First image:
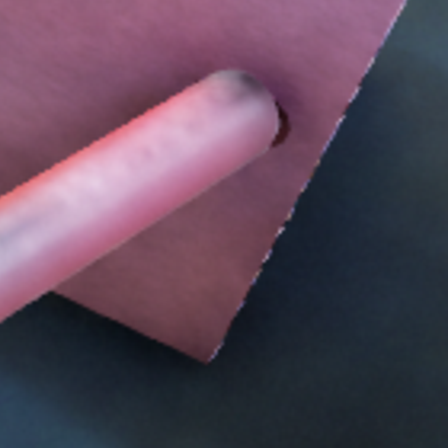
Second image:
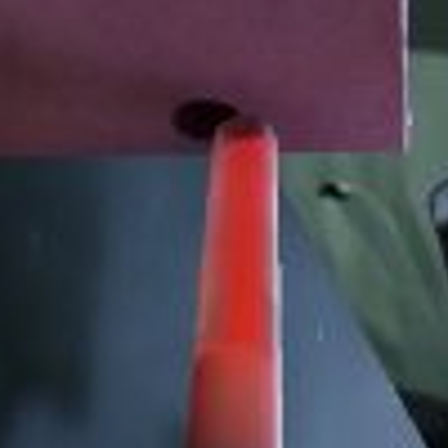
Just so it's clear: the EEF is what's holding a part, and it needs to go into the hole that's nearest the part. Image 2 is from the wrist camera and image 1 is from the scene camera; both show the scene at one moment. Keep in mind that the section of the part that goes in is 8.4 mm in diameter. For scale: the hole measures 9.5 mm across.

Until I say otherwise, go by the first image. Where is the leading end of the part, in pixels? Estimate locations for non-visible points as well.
x=255, y=102

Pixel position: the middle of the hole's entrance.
x=238, y=113

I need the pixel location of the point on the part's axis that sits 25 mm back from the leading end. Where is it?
x=28, y=241

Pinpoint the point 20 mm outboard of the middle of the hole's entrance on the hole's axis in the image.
x=146, y=294

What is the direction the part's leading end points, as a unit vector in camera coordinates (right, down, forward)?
[0.81, -0.50, 0.30]

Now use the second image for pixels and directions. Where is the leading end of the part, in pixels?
x=245, y=134

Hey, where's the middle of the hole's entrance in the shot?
x=207, y=121

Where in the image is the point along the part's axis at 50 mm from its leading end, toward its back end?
x=234, y=383

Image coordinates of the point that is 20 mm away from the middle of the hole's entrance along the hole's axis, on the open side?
x=198, y=259

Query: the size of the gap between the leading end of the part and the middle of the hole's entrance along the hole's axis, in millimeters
1.5 mm

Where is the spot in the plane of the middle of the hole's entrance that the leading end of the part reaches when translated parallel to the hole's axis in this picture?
x=245, y=124

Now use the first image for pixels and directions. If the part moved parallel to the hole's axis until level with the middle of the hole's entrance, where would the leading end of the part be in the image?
x=262, y=88

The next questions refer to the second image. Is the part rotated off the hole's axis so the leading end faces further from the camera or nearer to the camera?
further

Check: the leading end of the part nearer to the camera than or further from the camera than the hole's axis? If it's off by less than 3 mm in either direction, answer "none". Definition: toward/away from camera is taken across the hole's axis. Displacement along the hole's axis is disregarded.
none

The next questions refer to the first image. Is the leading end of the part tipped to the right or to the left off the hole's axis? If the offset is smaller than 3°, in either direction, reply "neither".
right
